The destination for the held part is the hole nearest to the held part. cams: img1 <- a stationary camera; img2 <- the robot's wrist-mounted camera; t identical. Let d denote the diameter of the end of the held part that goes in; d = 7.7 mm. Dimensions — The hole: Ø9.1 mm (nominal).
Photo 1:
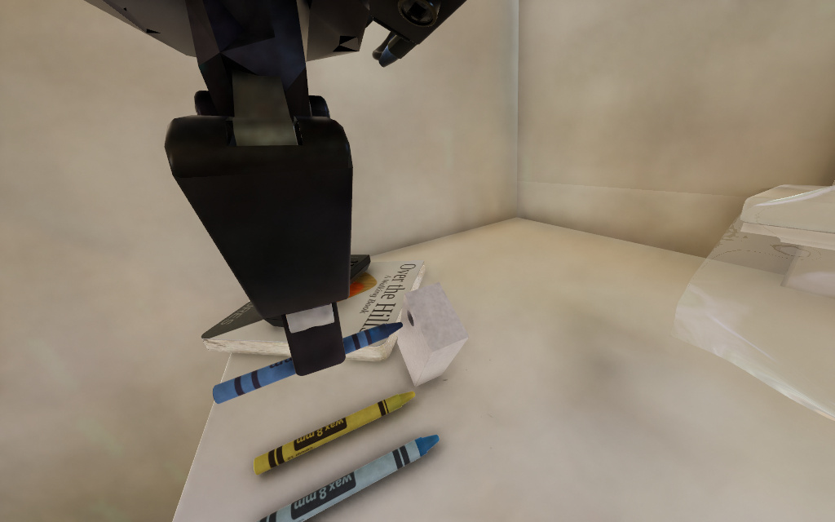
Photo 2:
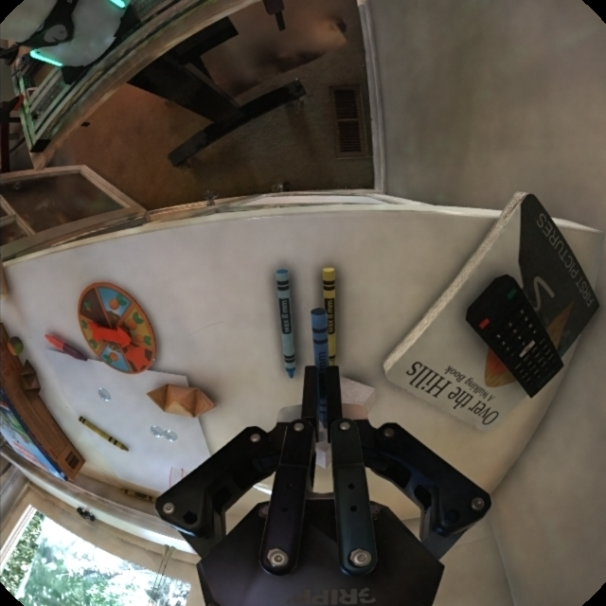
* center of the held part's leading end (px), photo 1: (402,324)
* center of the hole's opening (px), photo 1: (410,318)
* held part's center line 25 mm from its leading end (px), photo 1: (357,341)
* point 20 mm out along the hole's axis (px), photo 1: (373,331)
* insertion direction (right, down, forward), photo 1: [0.91, -0.26, 0.33]
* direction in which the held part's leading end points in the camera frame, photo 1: [0.90, -0.27, 0.34]
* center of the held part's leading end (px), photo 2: (325,427)
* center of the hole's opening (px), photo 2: (320,436)
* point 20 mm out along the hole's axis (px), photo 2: (319,416)
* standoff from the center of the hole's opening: 4 mm
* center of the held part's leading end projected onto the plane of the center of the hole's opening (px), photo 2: (325,431)
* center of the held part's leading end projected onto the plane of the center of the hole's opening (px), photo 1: (409,321)
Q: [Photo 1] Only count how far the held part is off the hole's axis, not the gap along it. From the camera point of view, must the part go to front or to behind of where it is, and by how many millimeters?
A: To front, 6 mm
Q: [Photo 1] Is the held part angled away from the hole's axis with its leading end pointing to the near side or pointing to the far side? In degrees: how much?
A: 1.1° to the far side
